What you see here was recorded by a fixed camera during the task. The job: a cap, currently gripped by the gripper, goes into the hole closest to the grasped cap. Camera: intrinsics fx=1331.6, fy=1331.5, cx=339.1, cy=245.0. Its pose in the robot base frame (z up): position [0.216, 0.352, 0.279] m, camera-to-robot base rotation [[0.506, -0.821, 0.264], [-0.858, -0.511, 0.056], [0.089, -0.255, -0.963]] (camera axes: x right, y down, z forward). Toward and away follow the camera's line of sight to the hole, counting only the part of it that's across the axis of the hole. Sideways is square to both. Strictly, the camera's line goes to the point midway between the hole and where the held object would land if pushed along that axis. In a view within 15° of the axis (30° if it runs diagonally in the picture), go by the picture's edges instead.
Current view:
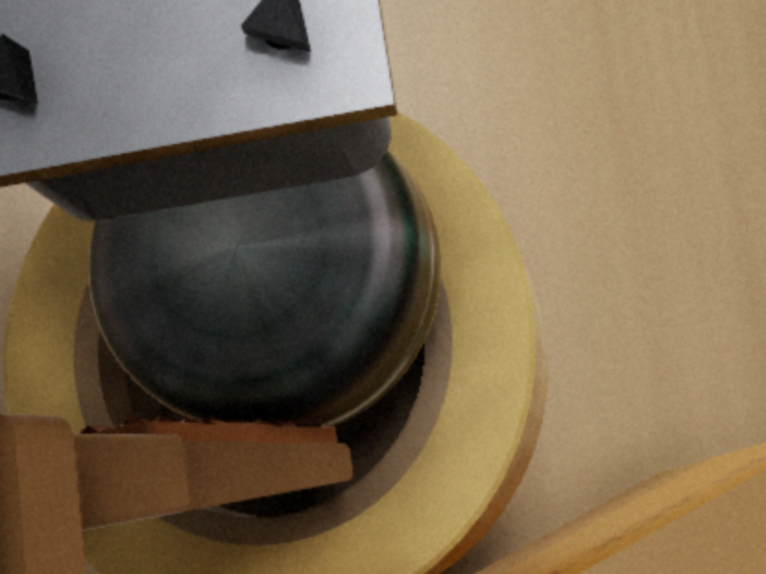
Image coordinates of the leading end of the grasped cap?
(282, 273)

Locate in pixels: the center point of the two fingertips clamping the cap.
(273, 266)

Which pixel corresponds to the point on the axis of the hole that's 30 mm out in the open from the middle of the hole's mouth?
(184, 311)

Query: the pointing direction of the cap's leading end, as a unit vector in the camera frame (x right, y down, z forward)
[0.28, 0.20, 0.94]

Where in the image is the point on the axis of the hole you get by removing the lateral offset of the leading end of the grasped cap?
(247, 340)

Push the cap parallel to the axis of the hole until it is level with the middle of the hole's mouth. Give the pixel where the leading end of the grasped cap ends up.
(291, 280)

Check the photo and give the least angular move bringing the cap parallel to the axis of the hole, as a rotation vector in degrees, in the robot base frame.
[4, 2, 0]

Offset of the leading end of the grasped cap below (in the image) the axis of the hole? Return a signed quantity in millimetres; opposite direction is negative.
-9.5

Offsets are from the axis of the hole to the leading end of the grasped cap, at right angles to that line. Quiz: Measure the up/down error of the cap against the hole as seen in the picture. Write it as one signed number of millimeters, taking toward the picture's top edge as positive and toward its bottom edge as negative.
+9.5 mm

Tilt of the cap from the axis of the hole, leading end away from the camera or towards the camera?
Towards

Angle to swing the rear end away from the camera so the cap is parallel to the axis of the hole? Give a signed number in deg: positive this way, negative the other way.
-3.8

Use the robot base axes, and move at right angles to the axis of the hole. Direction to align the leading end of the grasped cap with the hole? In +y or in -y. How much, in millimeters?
0.5 mm -y

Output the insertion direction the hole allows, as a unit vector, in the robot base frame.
[0.20, -0.22, -0.95]

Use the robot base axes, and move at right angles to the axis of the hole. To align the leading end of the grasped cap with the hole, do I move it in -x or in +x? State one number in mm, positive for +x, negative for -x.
-9.3
